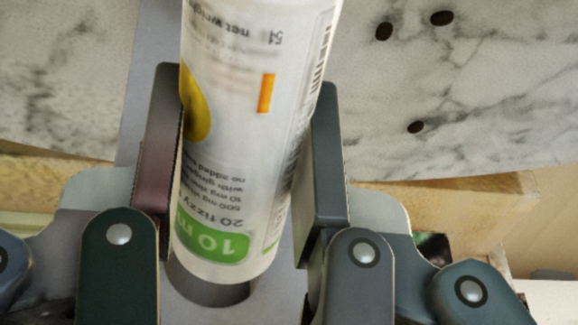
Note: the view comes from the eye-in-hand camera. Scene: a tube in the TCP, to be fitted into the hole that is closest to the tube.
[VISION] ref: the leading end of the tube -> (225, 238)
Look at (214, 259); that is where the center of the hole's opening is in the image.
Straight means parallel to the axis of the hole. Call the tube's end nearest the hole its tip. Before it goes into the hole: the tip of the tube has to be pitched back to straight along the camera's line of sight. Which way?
Away from the lens
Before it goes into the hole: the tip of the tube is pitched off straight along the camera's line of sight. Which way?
Toward the lens
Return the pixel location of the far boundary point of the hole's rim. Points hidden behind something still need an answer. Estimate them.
(231, 220)
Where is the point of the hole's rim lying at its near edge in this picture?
(195, 304)
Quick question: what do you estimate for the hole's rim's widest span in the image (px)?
102
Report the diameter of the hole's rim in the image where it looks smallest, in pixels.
91
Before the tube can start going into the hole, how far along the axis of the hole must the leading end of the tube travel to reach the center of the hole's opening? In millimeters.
14.2 mm
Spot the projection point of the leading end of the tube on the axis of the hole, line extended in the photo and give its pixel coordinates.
(224, 236)
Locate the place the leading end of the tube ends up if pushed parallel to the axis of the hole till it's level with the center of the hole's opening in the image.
(215, 261)
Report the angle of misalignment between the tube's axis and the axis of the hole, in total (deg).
9
